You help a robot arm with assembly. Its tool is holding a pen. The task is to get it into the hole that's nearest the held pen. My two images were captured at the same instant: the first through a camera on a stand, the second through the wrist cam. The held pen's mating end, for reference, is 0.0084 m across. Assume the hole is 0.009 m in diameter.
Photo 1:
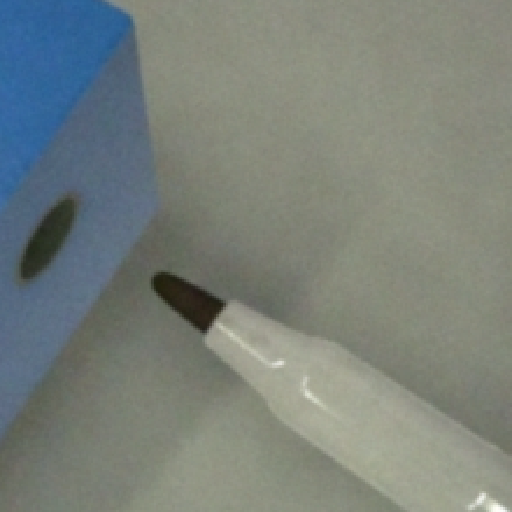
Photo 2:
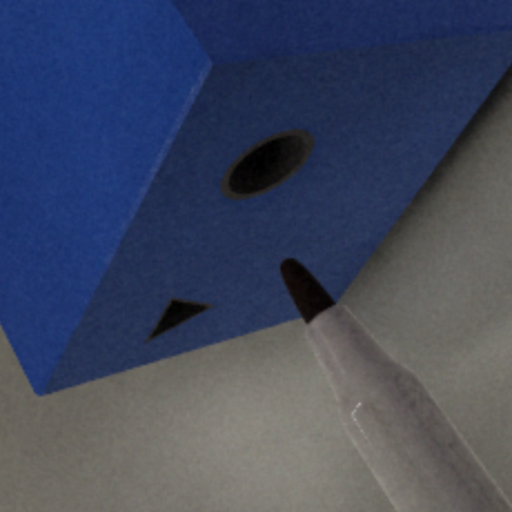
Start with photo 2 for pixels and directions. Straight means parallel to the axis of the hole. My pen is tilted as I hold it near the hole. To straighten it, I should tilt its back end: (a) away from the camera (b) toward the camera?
b
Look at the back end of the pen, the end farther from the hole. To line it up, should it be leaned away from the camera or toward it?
Toward it
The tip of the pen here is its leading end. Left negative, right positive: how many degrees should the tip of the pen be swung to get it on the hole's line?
2°
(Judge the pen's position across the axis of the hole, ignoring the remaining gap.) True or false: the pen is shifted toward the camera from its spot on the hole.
True
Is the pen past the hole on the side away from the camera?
No
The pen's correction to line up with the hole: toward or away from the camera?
Away
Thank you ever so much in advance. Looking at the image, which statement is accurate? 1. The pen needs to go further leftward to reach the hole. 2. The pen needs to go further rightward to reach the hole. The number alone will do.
2
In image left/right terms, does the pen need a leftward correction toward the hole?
No
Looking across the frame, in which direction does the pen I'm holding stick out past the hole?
To the left.
